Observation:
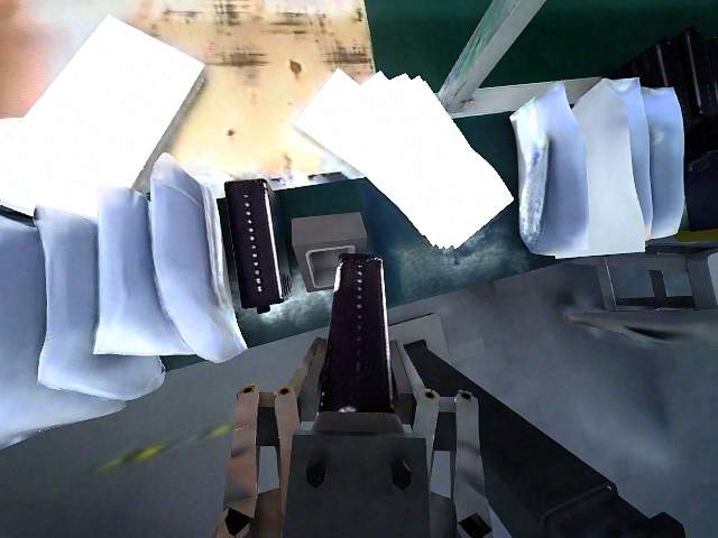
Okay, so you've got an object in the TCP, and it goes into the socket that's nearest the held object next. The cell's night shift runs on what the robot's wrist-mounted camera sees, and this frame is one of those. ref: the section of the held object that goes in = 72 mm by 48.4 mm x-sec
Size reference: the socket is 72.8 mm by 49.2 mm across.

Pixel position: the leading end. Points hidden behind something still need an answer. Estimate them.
(359, 274)
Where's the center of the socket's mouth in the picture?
(332, 269)
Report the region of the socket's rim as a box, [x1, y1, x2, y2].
[307, 247, 352, 287]
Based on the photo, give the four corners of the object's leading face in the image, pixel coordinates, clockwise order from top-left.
(338, 252), (381, 253), (376, 293), (341, 292)
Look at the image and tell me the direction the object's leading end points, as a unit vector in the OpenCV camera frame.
[0.02, -0.71, 0.71]
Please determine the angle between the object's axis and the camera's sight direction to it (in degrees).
47
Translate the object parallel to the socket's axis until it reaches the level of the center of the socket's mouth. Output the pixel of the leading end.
(357, 266)
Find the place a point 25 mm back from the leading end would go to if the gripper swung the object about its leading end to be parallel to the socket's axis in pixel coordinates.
(363, 292)
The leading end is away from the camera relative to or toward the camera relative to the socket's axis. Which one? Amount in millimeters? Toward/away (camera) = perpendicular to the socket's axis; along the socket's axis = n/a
Unclear from this view: probably between 3.0 mm away and 14.0 mm away. A closer look or another angle would help.
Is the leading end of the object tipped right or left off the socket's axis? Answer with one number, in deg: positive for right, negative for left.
12
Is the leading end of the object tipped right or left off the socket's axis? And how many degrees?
12 deg right
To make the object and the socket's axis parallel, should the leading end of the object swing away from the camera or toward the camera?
toward
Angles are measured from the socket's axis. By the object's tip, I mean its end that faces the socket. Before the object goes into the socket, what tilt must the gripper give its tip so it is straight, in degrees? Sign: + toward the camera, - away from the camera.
+11°
